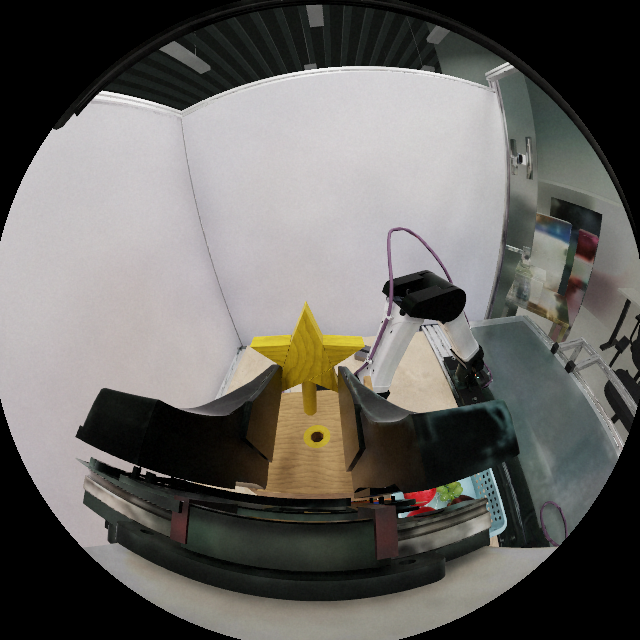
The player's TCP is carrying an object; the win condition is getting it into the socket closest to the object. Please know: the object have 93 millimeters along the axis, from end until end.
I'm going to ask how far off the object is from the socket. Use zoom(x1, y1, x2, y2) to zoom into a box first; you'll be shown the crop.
zoom(270, 360, 370, 460)
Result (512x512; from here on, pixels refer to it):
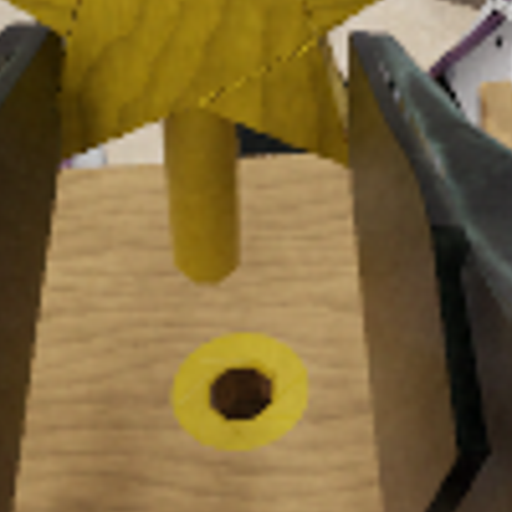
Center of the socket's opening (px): (240, 390)
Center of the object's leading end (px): (207, 265)
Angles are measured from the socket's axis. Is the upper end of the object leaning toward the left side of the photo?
No
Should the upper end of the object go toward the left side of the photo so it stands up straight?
Yes
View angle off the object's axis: 37 deg
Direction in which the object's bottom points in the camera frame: [0.01, 0.87, 0.49]
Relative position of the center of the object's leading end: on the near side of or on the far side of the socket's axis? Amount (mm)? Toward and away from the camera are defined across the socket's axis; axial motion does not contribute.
Far side, 4.4 mm
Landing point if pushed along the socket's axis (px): (239, 368)
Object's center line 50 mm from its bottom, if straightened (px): (142, 41)
